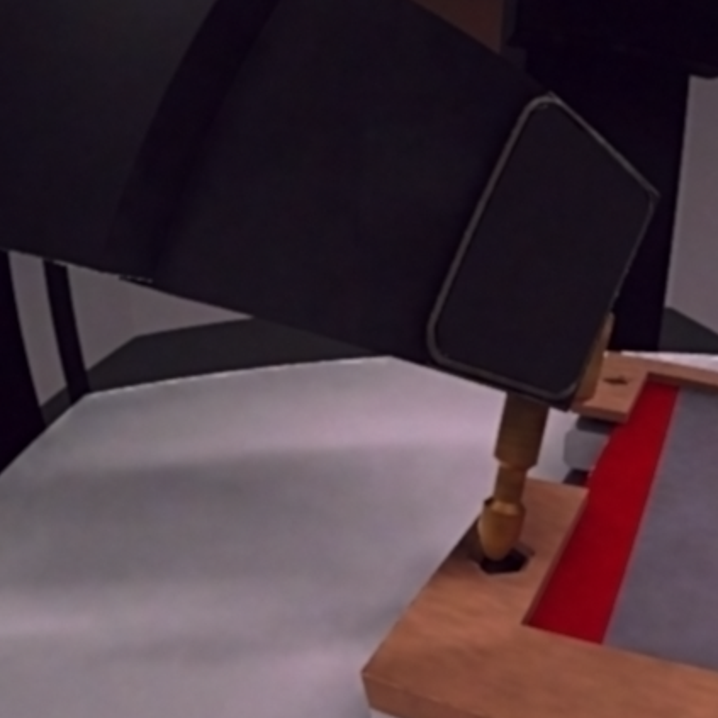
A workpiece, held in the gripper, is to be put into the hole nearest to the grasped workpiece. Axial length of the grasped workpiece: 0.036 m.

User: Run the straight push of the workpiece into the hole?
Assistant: No. Tilt the workpiece's top 10.6 degrees to the left and 13.7 degrees toward the viewer, pivoting on its bottom. Move the workpiece 1 mm to the right and 4 mm away from the viewer. Then slide it straight in.
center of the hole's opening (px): (501, 554)
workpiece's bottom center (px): (494, 557)
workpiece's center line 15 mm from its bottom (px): (516, 454)
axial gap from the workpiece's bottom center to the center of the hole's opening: 2 mm
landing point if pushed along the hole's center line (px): (494, 570)
